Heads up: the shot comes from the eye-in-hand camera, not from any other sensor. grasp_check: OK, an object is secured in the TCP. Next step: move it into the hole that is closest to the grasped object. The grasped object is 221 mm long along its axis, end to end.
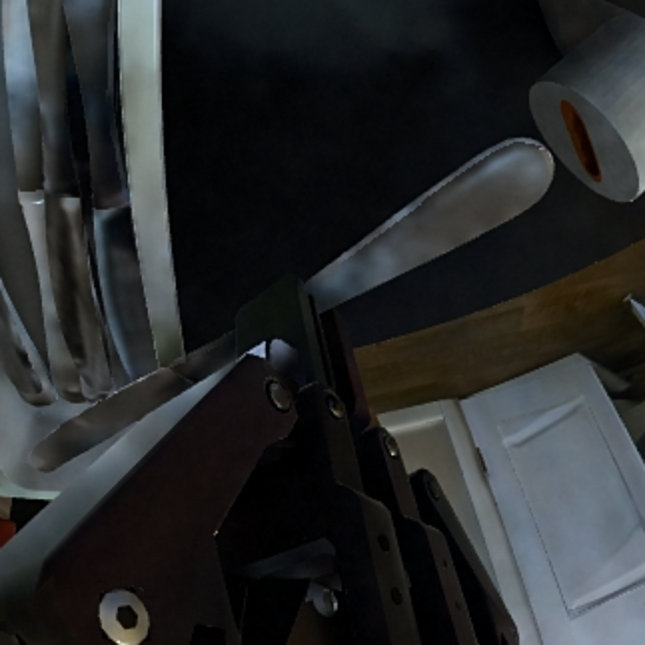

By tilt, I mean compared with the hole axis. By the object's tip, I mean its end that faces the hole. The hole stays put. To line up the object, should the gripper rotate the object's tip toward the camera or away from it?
Rotate the tip 12° away from the camera.

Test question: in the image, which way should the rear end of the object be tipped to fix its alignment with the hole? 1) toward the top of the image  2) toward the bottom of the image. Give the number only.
2

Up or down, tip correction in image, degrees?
Up 11°

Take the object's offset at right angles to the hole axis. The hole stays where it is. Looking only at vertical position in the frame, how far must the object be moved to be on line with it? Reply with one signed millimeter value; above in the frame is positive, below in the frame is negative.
-3 mm

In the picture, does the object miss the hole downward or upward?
It misses upward in the picture.
